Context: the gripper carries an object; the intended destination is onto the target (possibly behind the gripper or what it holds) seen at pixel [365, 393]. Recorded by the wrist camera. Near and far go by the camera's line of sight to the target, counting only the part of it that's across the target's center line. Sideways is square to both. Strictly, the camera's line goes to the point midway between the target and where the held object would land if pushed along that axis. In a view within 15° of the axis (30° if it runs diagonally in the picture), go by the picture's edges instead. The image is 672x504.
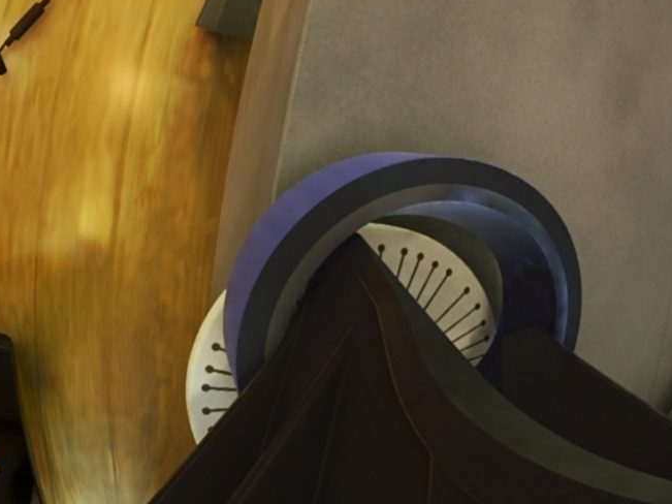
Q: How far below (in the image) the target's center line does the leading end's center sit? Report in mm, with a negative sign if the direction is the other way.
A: -23.0
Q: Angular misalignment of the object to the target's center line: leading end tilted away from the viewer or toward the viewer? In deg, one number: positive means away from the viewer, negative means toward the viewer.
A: 1
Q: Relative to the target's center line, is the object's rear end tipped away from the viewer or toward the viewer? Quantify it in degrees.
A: toward, 1°
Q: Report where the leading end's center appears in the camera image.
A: [395, 319]
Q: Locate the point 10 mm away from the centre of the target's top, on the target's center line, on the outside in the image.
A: [381, 406]
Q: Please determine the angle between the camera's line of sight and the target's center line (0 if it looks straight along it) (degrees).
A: 37°
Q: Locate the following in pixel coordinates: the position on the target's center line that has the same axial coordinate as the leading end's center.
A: [376, 402]
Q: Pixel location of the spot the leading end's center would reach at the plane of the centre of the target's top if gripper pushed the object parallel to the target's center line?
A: [383, 312]
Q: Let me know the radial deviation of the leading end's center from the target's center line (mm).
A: 26.4 mm
